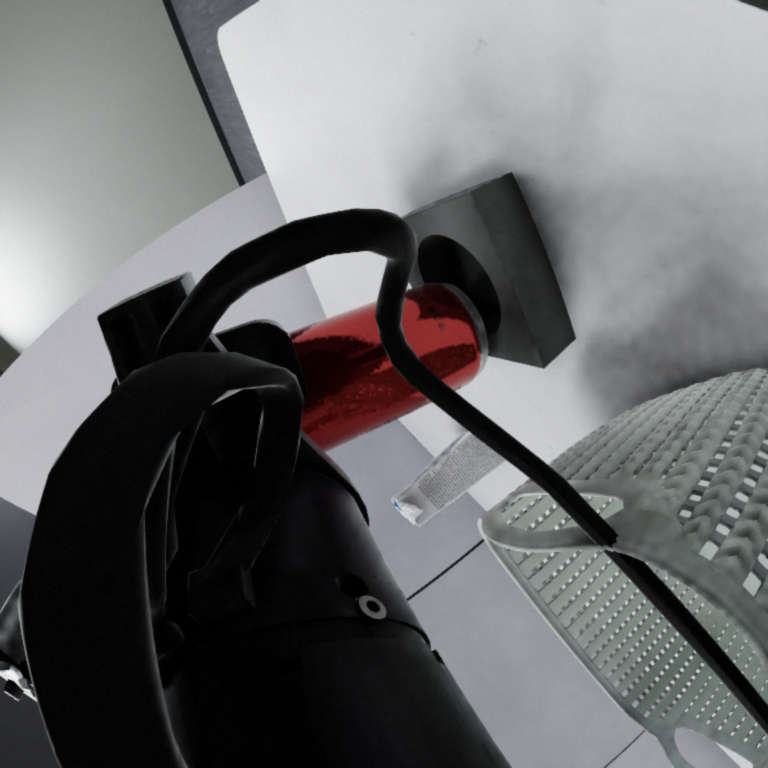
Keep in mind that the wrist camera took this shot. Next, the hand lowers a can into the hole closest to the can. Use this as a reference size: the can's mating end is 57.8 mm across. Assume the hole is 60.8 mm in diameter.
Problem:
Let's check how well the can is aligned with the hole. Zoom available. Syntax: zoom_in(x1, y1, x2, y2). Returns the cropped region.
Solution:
zoom_in(300, 150, 620, 470)
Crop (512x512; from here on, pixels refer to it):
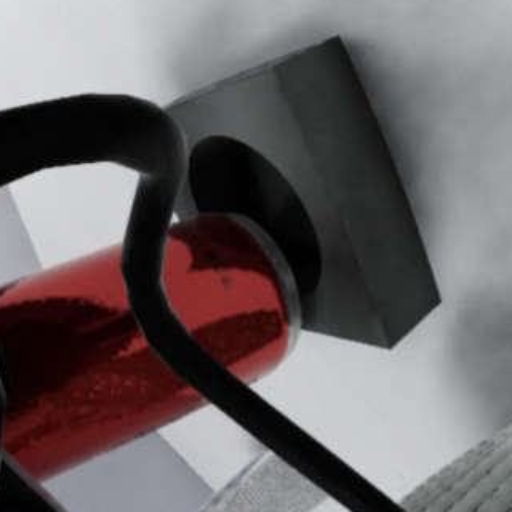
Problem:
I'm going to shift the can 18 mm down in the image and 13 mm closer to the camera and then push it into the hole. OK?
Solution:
No. That move goes the wrong way. Tilt the can's tail end 12 deg down in the image and 5 deg farther from the camera, pivoting on its leading end. Shift the can 18 mm up in the image and 13 mm closer to the camera. Then slide it straight in.
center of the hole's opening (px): (250, 221)
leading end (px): (251, 287)
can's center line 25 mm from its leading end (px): (189, 313)
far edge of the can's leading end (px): (219, 305)
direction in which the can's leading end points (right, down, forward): [0.87, -0.38, 0.31]
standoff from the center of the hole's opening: 7 mm
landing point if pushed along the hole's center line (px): (266, 276)
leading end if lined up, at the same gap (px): (234, 231)
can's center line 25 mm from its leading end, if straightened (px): (195, 328)
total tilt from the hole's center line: 13 deg
